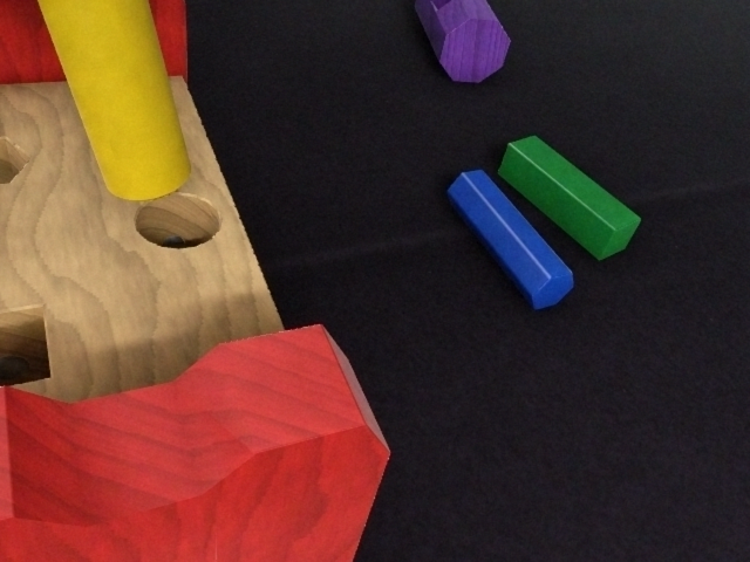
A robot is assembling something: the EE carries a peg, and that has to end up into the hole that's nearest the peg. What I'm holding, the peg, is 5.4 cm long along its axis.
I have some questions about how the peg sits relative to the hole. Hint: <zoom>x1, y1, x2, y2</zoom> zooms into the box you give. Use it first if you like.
<zoom>0, 0, 390, 390</zoom>
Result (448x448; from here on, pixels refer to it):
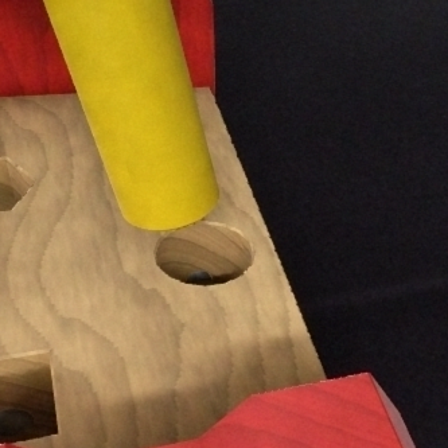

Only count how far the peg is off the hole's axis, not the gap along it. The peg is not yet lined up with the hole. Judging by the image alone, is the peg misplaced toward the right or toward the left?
Toward the left

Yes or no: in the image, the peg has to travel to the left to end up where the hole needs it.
No

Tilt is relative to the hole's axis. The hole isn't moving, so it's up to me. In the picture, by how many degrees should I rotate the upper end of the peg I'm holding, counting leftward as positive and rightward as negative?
-11°

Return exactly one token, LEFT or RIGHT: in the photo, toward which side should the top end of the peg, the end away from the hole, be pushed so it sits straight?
RIGHT

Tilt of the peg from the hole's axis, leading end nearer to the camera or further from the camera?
nearer

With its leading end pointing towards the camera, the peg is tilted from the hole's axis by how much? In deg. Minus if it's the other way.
3
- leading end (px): [172, 205]
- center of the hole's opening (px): [205, 252]
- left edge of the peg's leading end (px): [123, 213]
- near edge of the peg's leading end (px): [172, 234]
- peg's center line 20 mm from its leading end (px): [137, 93]
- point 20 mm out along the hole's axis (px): [201, 155]
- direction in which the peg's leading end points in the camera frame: [0.03, 0.71, 0.70]
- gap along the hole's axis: 10.2 mm
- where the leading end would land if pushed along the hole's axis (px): [175, 252]
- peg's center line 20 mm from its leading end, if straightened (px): [164, 95]
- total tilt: 11 deg
